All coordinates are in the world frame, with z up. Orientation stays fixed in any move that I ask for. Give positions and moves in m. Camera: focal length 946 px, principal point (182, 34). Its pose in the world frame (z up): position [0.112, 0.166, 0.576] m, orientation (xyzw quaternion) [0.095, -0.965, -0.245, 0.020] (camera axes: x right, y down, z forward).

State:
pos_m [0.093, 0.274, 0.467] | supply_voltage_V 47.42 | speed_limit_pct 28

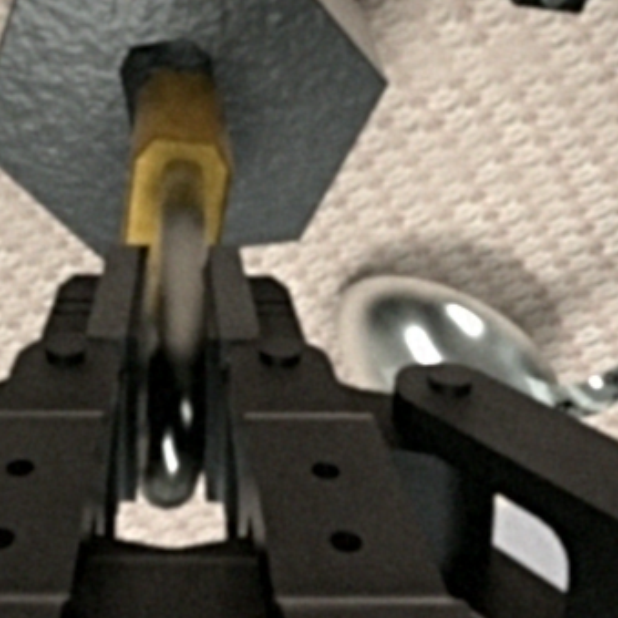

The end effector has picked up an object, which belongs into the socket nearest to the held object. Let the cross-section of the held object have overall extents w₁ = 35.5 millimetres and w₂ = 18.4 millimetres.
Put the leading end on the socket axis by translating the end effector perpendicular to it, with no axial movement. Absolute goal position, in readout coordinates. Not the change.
[0.094, 0.271, 0.467]
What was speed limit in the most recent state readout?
28%
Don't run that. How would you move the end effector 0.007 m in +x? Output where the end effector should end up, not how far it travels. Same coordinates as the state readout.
[0.100, 0.274, 0.467]
